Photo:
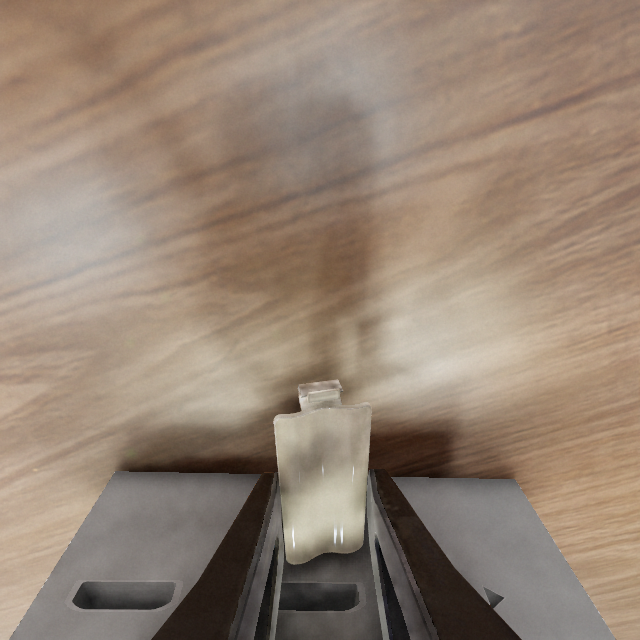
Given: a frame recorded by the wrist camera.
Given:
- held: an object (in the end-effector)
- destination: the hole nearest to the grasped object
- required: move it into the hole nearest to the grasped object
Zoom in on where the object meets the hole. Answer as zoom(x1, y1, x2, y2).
zoom(100, 260, 480, 640)
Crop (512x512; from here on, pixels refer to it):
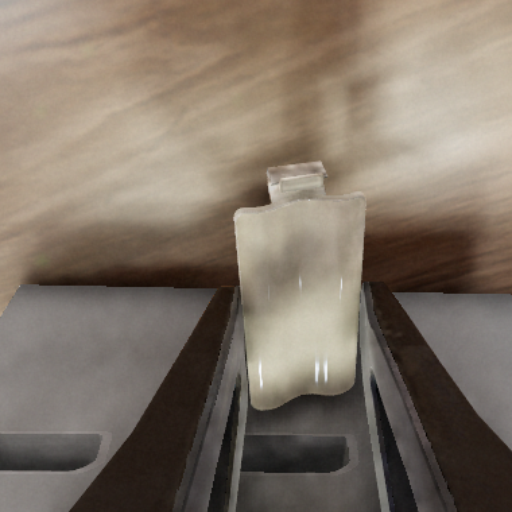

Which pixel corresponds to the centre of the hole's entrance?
(286, 453)

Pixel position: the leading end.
(303, 398)

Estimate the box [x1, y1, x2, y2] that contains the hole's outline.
[222, 435, 349, 472]

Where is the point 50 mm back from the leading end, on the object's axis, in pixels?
(301, 228)

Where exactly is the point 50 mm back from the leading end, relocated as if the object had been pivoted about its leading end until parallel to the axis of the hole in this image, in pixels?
(318, 227)

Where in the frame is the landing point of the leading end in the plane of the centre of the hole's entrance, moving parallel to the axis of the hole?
(302, 405)

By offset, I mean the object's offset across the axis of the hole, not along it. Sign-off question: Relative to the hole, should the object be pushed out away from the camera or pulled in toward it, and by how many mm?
In toward the camera, 9.9 mm

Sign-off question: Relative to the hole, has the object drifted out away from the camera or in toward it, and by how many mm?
Out away from the camera, 9.9 mm

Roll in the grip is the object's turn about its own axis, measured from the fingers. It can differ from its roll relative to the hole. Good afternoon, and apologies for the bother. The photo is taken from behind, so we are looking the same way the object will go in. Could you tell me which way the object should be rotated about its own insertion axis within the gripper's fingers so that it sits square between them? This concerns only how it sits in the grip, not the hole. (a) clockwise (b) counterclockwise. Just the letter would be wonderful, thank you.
a

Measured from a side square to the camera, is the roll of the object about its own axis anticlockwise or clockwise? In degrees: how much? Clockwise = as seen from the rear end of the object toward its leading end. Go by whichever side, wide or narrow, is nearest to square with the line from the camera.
Anticlockwise, 12°

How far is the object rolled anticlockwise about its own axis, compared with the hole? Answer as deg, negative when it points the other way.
+10

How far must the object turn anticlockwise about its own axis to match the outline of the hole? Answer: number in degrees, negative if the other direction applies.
-10

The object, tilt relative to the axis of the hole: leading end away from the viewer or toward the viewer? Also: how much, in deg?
0°

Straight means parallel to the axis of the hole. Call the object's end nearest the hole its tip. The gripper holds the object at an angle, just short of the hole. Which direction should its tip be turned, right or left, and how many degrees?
Left, 4 degrees

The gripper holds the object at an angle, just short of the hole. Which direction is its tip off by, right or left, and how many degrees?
Right, 4 degrees

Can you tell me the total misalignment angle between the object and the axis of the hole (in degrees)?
4°
